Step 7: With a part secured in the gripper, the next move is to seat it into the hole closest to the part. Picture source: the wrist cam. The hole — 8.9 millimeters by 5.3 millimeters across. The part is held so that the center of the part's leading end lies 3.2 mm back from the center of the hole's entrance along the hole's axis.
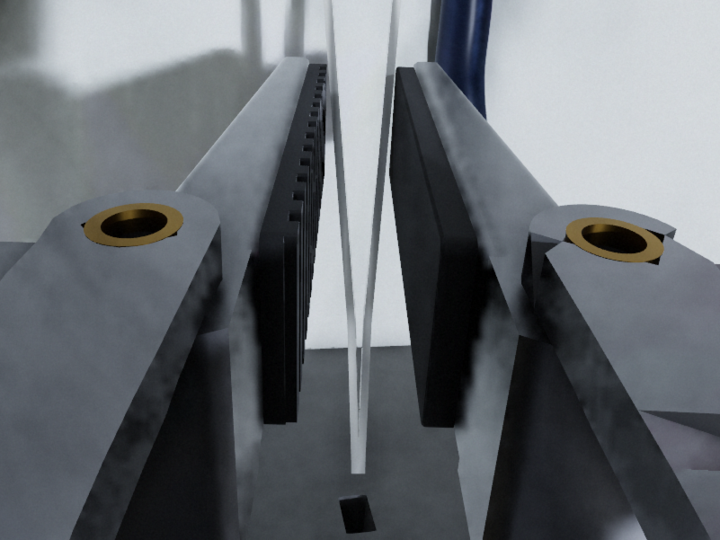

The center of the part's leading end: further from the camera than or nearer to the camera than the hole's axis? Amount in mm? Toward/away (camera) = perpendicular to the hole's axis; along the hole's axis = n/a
9.0 mm further
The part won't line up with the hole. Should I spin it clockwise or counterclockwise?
Spin it 11.7° counterclockwise.
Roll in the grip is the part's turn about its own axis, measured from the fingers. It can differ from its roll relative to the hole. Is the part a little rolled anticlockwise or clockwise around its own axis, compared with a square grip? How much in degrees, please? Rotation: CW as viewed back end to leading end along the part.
1.2 degrees clockwise
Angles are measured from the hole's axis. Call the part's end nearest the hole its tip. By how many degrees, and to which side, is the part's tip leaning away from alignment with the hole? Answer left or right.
3.6 degrees, right
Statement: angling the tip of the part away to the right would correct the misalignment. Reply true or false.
false
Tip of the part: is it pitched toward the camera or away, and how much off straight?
Toward, 5.1°
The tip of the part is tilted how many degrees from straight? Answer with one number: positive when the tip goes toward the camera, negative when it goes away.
+5.1°
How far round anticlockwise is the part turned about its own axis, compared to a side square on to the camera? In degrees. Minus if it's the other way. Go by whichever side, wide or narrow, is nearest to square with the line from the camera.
0.0
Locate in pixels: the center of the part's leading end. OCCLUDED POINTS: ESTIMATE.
[358, 464]
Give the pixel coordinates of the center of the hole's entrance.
[356, 513]
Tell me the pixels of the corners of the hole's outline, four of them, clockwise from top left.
[337, 496], [366, 494], [376, 531], [346, 534]
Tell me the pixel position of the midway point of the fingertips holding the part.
[359, 124]
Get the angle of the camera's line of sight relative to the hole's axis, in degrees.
48.2
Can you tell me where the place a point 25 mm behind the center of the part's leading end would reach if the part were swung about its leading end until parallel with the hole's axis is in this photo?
[367, 346]
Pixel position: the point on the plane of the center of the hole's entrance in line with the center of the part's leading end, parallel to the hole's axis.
[357, 478]
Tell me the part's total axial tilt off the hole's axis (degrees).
6.3
